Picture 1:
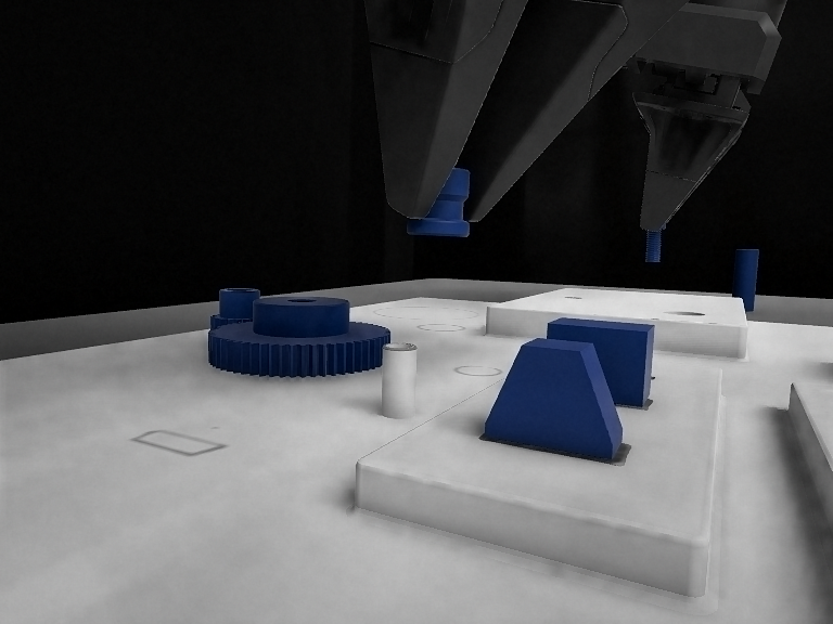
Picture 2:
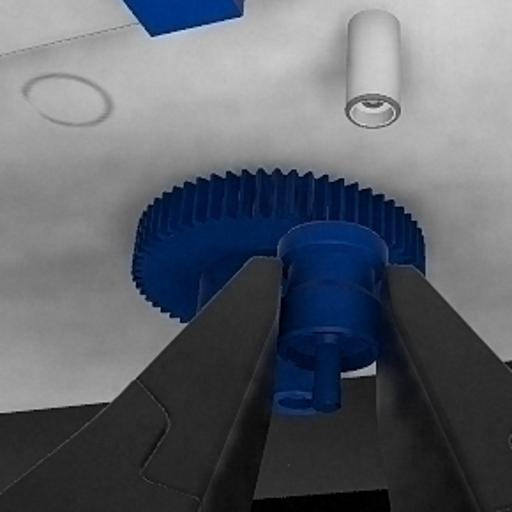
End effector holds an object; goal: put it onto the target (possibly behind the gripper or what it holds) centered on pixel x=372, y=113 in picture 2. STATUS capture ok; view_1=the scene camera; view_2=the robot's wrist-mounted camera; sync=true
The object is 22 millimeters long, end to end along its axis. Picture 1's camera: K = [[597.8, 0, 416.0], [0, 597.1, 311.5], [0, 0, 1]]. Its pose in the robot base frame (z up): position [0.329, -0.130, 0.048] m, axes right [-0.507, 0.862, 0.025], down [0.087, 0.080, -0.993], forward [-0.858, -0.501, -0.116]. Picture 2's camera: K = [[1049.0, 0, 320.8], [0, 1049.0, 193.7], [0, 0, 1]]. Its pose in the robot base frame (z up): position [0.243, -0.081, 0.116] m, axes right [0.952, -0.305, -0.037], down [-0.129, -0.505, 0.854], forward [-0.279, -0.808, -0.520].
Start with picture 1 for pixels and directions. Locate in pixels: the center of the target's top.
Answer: (399, 345)

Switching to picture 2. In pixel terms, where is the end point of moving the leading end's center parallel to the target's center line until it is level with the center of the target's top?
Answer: (338, 85)

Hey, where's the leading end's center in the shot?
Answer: (332, 247)

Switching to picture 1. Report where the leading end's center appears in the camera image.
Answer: (437, 235)

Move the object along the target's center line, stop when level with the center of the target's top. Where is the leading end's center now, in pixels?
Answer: (434, 347)

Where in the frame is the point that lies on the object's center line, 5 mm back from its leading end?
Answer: (438, 214)

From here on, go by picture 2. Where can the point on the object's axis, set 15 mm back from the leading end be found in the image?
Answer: (328, 352)

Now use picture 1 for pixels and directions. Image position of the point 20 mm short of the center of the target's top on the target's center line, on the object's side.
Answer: (401, 262)

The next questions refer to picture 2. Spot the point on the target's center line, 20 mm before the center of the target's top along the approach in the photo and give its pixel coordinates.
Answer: (371, 229)

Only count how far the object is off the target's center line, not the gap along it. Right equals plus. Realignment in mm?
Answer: 5 mm

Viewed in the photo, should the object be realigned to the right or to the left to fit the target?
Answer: Right

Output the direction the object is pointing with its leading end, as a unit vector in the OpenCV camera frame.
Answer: [0.04, -0.84, 0.54]

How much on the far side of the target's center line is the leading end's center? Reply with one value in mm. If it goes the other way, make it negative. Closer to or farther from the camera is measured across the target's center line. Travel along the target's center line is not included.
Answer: -7

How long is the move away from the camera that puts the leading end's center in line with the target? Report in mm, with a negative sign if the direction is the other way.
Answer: 7

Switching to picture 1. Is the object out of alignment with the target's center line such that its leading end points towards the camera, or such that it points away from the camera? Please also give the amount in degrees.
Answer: 1 deg away
